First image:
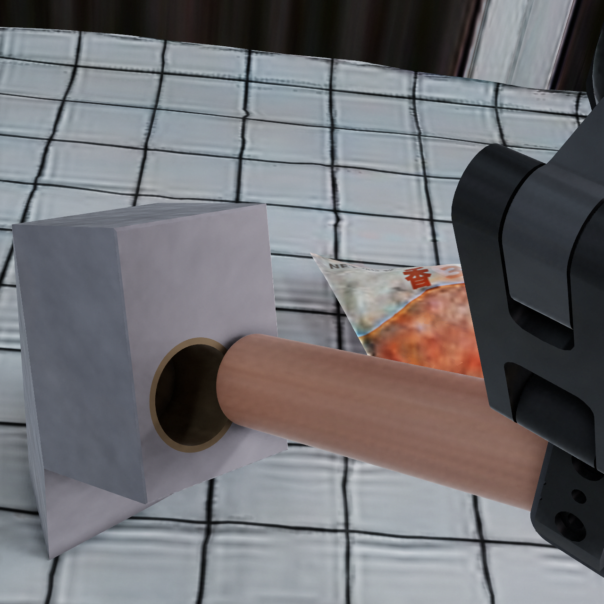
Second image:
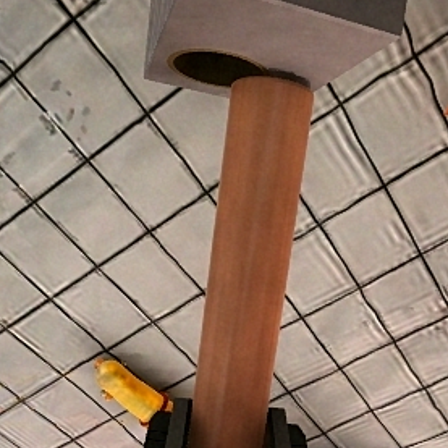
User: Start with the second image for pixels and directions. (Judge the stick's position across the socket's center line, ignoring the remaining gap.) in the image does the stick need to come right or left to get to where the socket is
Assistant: left

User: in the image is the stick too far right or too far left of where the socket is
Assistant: too far right

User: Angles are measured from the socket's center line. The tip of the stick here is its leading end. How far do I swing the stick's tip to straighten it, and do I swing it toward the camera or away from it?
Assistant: 3°, away from the camera

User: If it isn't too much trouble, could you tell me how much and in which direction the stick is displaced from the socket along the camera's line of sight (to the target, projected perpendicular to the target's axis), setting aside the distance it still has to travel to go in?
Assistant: 4.4 mm away from the camera

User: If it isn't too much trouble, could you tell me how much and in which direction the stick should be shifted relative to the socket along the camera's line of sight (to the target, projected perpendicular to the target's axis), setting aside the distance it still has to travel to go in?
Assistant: 4.4 mm toward the camera

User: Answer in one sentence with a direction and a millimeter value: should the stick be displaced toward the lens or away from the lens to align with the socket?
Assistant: It should be displaced 4.4 mm toward the lens.
